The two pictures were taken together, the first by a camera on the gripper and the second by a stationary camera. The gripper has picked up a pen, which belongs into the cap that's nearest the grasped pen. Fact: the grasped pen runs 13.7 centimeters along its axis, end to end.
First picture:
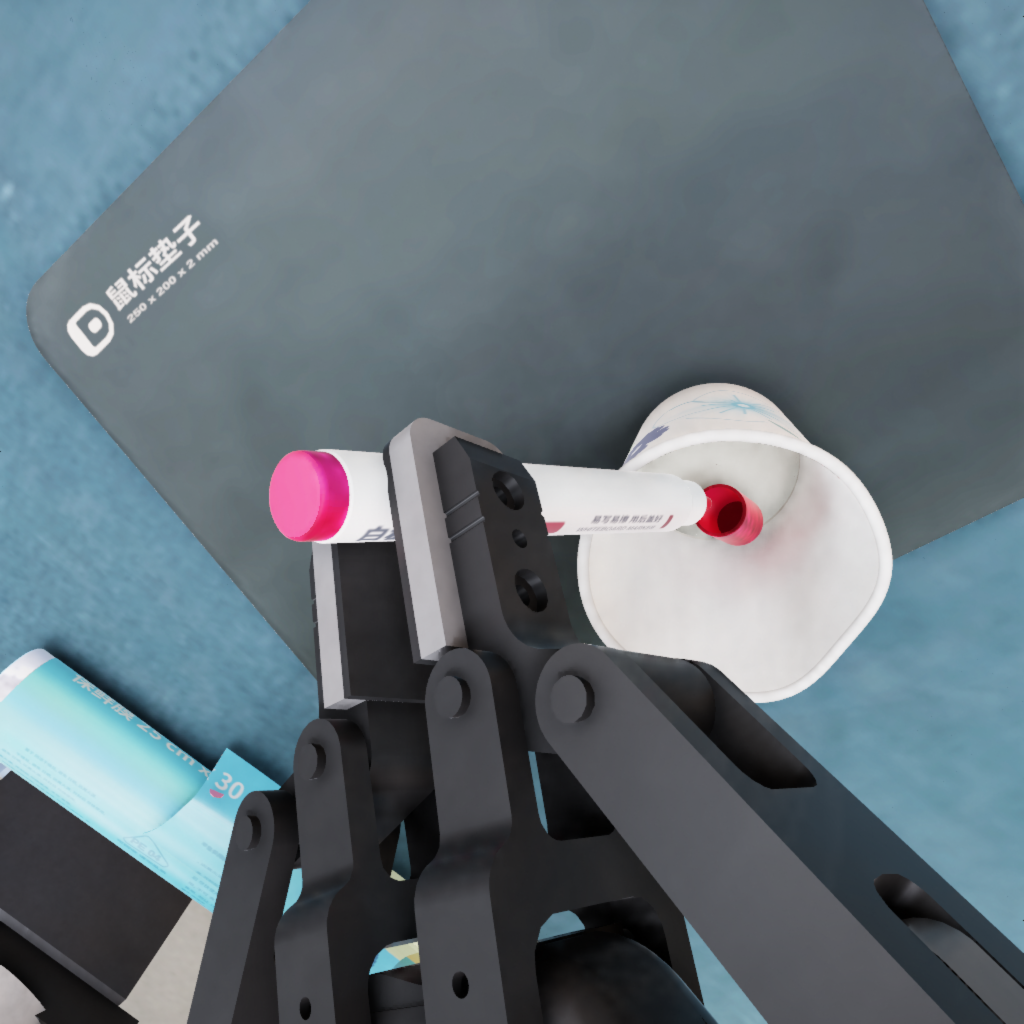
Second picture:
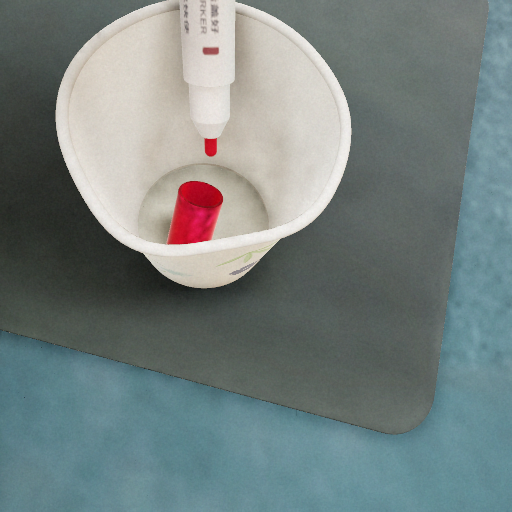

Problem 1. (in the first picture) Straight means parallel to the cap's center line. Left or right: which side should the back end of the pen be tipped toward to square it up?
Right

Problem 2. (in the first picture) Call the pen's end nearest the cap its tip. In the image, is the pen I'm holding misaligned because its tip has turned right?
Yes

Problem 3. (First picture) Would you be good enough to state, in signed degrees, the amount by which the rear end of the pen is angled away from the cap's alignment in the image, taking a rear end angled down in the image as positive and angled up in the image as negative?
+6°

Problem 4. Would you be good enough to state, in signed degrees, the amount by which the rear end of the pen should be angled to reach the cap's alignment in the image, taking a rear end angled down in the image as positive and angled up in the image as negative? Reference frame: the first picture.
-6°

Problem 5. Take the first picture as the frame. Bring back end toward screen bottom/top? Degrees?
Toward screen top, 6°
